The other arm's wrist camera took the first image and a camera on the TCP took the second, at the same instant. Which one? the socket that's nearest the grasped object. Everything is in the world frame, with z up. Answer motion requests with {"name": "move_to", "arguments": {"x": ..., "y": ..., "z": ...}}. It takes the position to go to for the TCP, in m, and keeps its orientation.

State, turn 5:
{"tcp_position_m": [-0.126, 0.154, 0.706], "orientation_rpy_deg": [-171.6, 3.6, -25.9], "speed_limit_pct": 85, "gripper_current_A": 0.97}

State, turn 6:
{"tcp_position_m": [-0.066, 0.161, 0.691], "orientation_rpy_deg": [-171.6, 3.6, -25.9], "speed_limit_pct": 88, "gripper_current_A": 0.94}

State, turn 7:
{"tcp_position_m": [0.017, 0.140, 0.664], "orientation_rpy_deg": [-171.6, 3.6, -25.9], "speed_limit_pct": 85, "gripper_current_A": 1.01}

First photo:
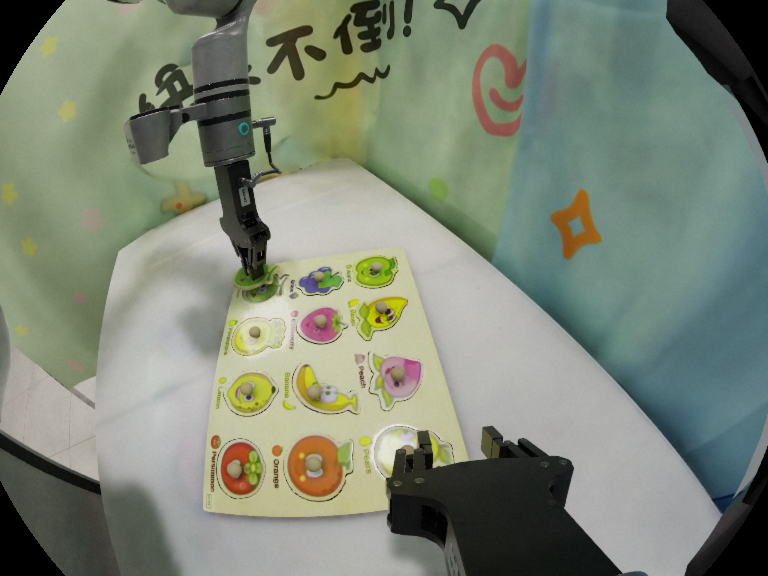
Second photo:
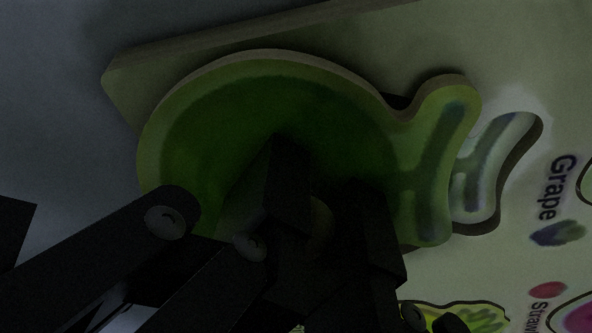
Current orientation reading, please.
[-171.6, 3.6, -25.9]
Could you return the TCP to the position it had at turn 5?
{"name": "move_to", "arguments": {"x": -0.126, "y": 0.154, "z": 0.706}}
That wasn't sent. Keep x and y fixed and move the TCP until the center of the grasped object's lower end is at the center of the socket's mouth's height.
{"name": "move_to", "arguments": {"x": 0.017, "y": 0.140, "z": 0.658}}
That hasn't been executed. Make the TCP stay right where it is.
{"name": "move_to", "arguments": {"x": 0.017, "y": 0.140, "z": 0.664}}
